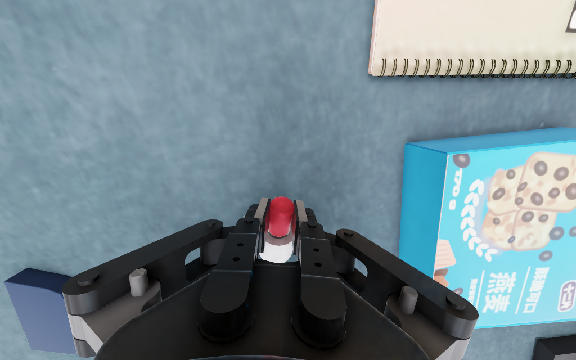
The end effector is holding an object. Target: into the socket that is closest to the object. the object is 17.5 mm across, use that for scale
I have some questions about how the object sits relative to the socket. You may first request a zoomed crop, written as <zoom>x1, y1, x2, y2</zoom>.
<zoom>230, 160, 330, 260</zoom>
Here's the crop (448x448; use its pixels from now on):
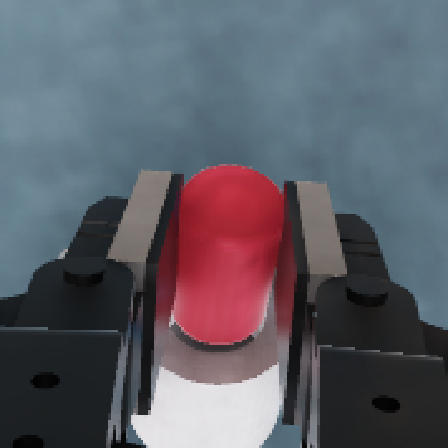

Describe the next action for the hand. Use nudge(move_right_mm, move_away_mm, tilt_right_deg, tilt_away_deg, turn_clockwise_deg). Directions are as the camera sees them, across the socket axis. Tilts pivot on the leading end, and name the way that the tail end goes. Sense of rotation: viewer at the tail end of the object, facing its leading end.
nudge(-0.3, 0.1, 0, 0, 0)
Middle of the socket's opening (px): (215, 308)
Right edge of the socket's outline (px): (266, 315)
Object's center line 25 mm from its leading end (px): (231, 217)
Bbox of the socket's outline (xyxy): [164, 266, 265, 352]
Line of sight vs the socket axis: 34°
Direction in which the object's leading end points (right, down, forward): [-0.12, 0.73, 0.68]
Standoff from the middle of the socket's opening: 1 mm
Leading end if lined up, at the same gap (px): (215, 304)
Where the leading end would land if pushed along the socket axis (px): (217, 308)
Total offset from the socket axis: 0 mm
